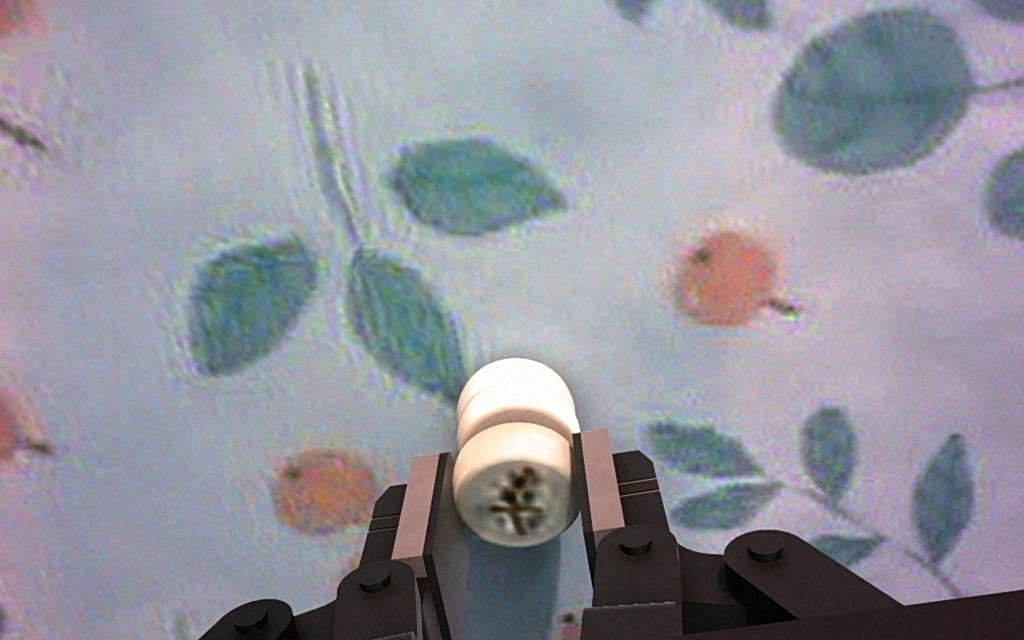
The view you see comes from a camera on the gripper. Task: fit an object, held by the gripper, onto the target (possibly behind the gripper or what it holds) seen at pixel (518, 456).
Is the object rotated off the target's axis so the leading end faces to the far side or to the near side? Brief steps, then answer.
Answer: If it were straight, the object would be seen about 34° from end-on
It's seen about 42° from end-on
Its tail end leans 42 - 34 = 8° to the far side, so its leading end points to the near side
Answer: Near side
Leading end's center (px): [517, 467]
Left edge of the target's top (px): [457, 456]
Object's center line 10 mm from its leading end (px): [518, 504]
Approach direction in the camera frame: [0.00, -0.44, 0.90]
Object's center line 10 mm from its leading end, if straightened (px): [517, 498]
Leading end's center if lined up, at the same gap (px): [519, 466]
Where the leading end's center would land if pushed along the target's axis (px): [517, 456]
